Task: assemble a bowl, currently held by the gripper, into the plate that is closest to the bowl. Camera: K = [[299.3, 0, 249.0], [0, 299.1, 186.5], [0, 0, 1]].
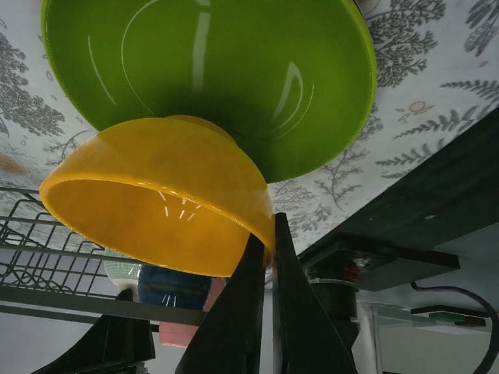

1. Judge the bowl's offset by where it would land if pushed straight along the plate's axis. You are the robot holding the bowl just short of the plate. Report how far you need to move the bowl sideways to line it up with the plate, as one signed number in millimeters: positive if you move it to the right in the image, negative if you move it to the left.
+1.8 mm
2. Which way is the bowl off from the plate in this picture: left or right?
left
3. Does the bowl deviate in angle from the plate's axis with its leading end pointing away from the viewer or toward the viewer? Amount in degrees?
1° away
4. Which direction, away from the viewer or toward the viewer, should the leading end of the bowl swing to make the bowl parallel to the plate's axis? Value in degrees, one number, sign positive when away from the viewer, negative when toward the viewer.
-1
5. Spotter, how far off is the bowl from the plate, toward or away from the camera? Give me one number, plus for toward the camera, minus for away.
-33.4 mm
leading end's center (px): (196, 146)
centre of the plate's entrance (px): (210, 106)
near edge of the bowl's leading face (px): (203, 117)
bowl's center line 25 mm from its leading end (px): (184, 181)
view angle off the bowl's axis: 55°
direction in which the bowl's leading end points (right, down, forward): [0.19, -0.84, 0.51]
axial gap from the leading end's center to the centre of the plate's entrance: 2.2 mm
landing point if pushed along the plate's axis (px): (197, 143)
